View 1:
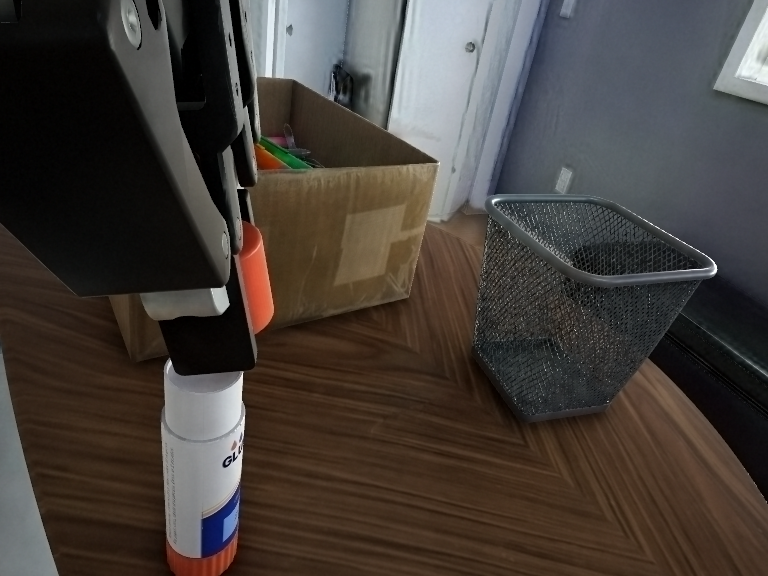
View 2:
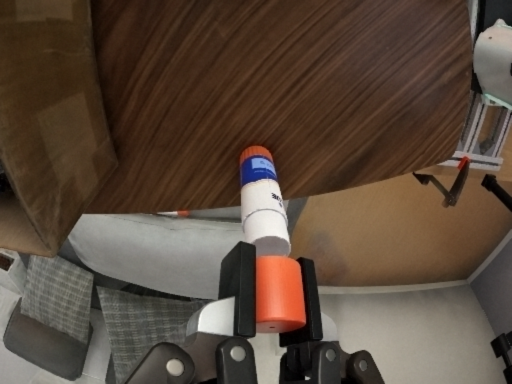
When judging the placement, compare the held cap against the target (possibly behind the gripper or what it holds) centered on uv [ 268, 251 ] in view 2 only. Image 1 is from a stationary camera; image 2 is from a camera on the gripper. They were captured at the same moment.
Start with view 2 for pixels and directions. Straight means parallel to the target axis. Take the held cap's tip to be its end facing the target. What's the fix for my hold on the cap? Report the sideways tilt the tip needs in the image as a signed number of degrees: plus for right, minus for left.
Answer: -4.0°

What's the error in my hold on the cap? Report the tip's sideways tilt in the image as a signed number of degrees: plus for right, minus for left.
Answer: 4.0°

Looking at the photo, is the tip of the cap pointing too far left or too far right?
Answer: It's pointing too far right.

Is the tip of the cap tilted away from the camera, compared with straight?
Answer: No

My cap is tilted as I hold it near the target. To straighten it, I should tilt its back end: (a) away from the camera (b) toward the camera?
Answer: b

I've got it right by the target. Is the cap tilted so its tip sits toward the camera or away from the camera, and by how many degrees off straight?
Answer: Tip toward the camera, 10.9°

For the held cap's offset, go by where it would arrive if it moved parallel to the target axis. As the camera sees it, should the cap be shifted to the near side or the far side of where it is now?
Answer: the far side

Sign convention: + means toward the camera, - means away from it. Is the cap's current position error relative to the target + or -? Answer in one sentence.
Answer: The error is +.

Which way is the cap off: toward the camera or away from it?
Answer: Toward the camera, 8 mm.
